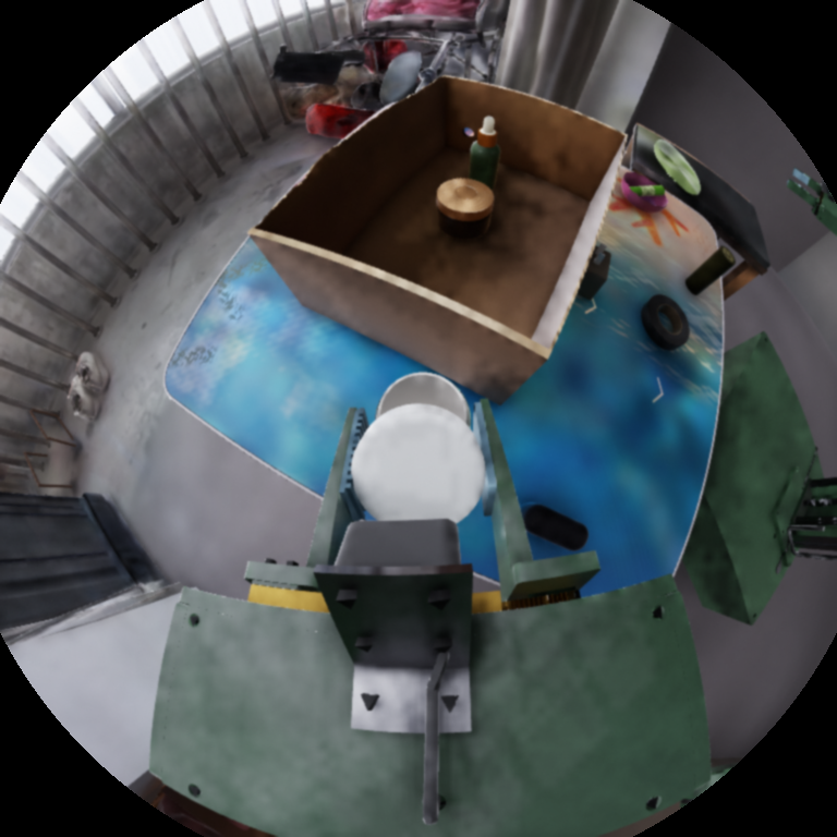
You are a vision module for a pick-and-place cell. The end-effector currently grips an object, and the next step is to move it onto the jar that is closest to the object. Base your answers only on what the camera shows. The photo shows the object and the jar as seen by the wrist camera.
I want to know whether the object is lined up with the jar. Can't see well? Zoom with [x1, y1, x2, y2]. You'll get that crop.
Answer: [270, 350, 570, 650]
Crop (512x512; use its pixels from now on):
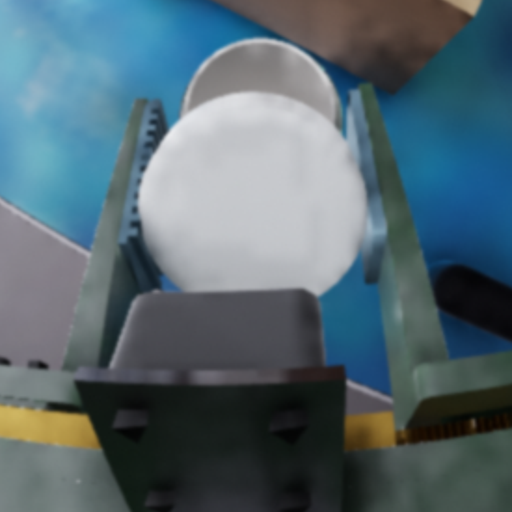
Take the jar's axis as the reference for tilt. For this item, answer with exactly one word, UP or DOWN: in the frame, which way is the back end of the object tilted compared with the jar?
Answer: DOWN
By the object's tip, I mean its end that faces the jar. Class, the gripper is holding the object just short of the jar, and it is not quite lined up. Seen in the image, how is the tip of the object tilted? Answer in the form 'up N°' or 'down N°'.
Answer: up 26°
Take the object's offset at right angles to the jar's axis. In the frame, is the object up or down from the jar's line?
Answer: It's down from the line in the frame.
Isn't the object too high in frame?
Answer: No
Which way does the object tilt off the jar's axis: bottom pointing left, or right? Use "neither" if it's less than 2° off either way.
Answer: neither
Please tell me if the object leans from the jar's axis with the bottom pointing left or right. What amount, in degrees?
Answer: 0°
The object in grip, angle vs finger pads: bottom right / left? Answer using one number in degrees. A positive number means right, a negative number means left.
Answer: 0
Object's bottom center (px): (254, 193)
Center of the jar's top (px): (259, 111)
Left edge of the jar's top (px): (182, 111)
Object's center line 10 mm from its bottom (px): (253, 210)
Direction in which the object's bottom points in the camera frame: [0.04, -0.26, 0.96]
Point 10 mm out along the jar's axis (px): (257, 103)
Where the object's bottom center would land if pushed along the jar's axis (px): (257, 196)
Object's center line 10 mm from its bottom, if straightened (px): (252, 191)
